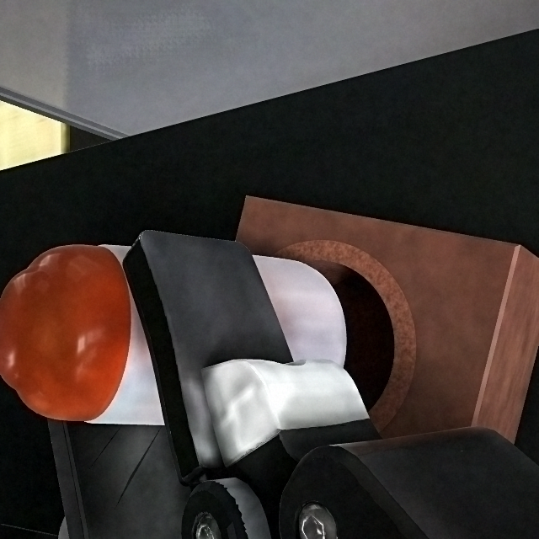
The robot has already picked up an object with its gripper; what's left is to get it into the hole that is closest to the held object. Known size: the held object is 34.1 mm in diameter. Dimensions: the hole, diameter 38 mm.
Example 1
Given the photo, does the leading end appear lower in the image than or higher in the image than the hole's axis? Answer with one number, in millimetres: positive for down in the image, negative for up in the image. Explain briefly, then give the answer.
Leading end at (295, 341), hole at (313, 344)
Gap along the axis ≈ 8.3 mm
Pushed straight in, it lands at (313, 342)
Its miss has a component of 1.9 px up in the image
Scale that way ≈ 4.51 px/mm
Offset = 1.9 / 4.51 = 0.4 mm
Answer: -0.4
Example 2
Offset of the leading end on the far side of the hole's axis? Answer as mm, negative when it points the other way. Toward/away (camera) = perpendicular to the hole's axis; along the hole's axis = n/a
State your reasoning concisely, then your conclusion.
Leading end at (295, 341), hole at (313, 344)
Gap along the axis ≈ 8.3 mm
Pushed straight in, it lands at (313, 342)
Its miss has a component of 0.6 px closer to the camera
Scale that way ≈ 3.97 px/mm
Offset = 0.6 / 3.97 = 0.2 mm
Answer: -0.2
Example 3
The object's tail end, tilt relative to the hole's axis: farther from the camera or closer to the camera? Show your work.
If it were straight, the object would be seen about 29° from end-on
It's seen about 47° from end-on
Its tail end leans 47 - 29 = 18° farther from the camera, so its leading end points closer to the camera
Answer: Farther
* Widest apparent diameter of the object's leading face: 152 px
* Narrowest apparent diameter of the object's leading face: 103 px
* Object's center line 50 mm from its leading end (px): (69, 331)
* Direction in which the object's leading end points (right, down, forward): [0.76, 0.11, 0.64]
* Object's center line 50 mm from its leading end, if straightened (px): (128, 335)
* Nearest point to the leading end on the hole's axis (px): (294, 343)
